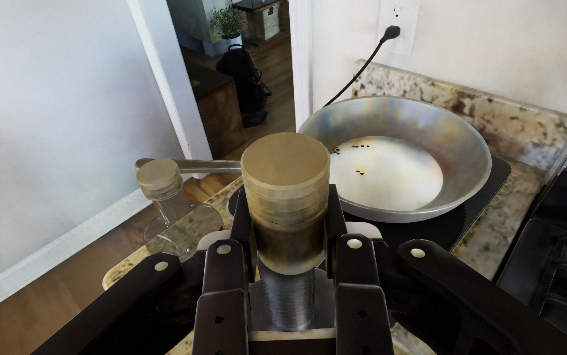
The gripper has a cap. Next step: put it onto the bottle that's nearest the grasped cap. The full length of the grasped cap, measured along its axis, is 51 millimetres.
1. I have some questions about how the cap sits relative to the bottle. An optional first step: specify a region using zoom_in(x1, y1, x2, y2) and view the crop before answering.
zoom_in(170, 90, 400, 320)
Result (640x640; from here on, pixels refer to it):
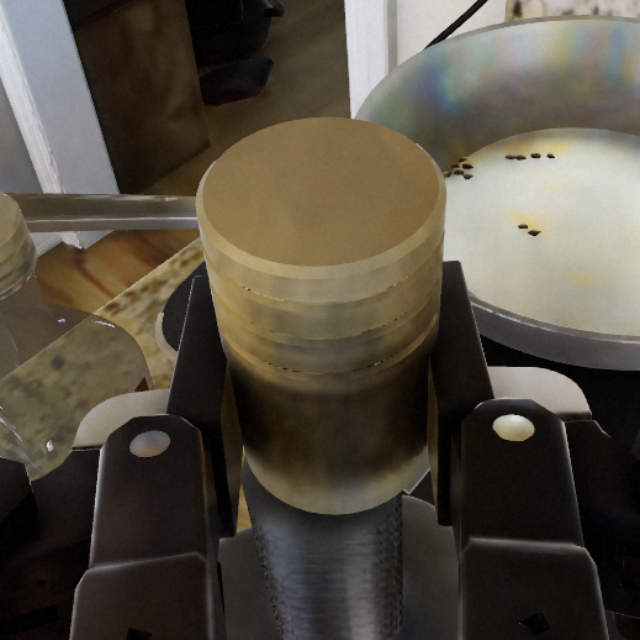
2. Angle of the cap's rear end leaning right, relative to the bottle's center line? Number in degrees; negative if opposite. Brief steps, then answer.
Lower end at [336, 431]
50 mm back along its center line: [320, 191]
If it were straight, that would be at [311, 195]
The difference has a component of 9.1 px right
At about 8.09 px/mm, that's 9.1 / 8.09 = 1.1 mm
Its rear end leans asin(1.1 / 50) = 1° that way, so its lower end points left
Final answer: 1
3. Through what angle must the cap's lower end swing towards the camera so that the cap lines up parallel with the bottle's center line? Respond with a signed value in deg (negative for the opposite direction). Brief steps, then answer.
If it were straight, the cap would be seen about 35° from end-on
It's seen about 36° from end-on
Its rear end leans 36 - 35 = 1° away from the camera, so its lower end points towards the camera
Final answer: -1
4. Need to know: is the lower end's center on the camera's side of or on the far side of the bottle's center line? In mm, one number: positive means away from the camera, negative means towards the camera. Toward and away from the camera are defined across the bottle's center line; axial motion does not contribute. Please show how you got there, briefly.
Lower end at [336, 431], bottle at [321, 468]
Gap along the axis ≈ 18.0 mm
Pushed straight on, it lands at [342, 491]
Its miss has a component of 24.9 px towards the camera
Scale that way ≈ 4.95 px/mm
Offset = 24.9 / 4.95 = 5.0 mm
Final answer: -5.0
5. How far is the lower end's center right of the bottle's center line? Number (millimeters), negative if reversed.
3.2
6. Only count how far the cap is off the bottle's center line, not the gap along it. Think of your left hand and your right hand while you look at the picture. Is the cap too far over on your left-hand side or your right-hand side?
It's too far over on the right-hand side.
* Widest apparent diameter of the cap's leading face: 186 px
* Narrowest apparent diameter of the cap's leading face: 154 px
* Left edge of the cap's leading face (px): [243, 441]
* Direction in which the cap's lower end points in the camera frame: [0.05, 0.74, 0.67]
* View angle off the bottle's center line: 33°
